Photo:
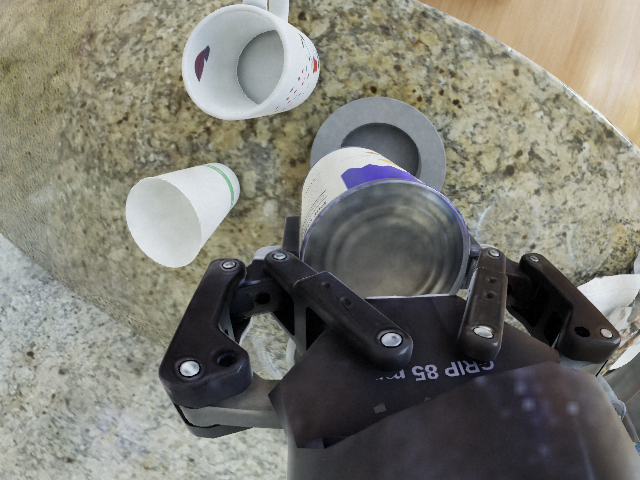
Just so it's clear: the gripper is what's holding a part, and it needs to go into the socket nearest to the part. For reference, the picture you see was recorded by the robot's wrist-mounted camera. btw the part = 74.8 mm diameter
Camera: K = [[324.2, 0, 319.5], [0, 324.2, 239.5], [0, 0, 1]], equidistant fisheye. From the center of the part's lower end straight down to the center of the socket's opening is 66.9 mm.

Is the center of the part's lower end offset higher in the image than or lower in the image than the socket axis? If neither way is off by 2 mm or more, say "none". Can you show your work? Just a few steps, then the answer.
Leading end at [352, 197], socket at [378, 165]
Gap along the axis ≈ 66.9 mm
Pushed straight in, it lands at [359, 174]
Its miss has a component of 10.1 px toward the bottom of the picture
Scale that way ≈ 1.05 px/mm
Offset = 10.1 / 1.05 = 9.6 mm
Answer: lower
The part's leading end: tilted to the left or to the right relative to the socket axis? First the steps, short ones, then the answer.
Leading end at [352, 197]
50 mm back along its center line: [364, 219]
If it were straight, that would be at [344, 223]
The difference has a component of 19.7 px to the right
At about 1.7 px/mm, that's 19.7 / 1.7 = 11.6 mm
Its tail end leans asin(11.6 / 50) = 13° that way, so its leading end points to the left
Answer: left
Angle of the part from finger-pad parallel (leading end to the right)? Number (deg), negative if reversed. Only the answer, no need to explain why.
0
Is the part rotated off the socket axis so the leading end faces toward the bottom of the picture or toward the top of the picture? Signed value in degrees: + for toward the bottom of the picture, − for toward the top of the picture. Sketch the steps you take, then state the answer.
Leading end at [352, 197]
50 mm back along its center line: [364, 219]
If it were straight, that would be at [344, 223]
The difference has a component of 4.2 px toward the top of the picture
At about 1.58 px/mm, that's 4.2 / 1.58 = 2.7 mm
Its tail end leans asin(2.7 / 50) = 3° that way, so its leading end points toward the bottom of the picture
Answer: +3
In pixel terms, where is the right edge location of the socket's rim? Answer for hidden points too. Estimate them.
[421, 169]
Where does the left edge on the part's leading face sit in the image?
[301, 197]
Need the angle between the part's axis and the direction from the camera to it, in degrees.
17
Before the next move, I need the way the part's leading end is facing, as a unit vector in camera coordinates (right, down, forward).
[-0.04, -0.39, 0.92]
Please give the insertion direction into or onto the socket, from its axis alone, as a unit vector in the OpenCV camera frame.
[0.19, -0.43, 0.88]
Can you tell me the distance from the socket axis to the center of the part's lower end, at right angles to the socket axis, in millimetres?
19.1
